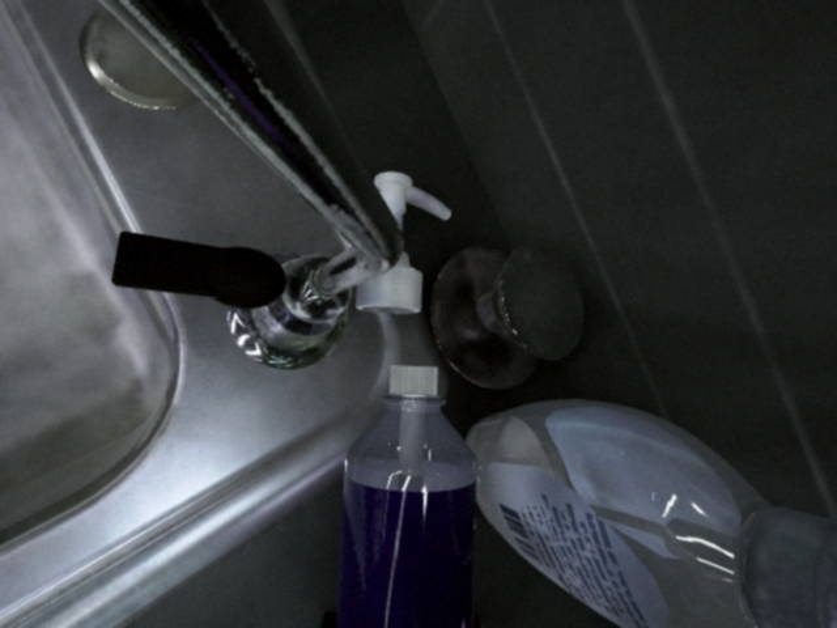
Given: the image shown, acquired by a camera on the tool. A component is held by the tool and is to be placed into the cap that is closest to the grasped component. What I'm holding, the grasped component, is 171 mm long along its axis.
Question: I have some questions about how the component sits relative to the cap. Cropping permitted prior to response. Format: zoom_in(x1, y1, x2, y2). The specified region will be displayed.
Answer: zoom_in(290, 220, 570, 500)
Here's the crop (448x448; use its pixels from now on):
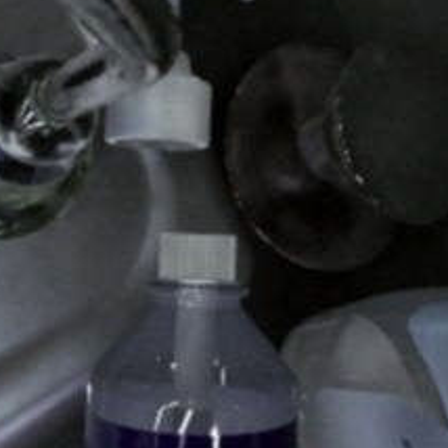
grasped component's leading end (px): [199, 234]
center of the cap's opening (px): [157, 144]
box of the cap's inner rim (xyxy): [113, 139, 200, 149]
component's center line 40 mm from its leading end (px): [192, 411]
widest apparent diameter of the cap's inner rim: 87 px
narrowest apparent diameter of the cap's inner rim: 9 px
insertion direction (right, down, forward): [0.04, -0.99, 0.10]
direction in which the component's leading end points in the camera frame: [0.04, -0.99, 0.12]
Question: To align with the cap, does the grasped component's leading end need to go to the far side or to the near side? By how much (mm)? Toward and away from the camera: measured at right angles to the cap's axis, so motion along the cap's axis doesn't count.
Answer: Hard to tell from this view: somewhere between 10 mm to the near side and 8 mm to the far side. I'd look again from closer, or from another side.
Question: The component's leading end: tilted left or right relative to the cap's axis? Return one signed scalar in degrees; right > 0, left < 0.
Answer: 0
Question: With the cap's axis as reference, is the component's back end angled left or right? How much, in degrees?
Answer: 0°
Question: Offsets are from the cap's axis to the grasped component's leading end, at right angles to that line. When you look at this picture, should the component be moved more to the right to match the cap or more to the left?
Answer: left
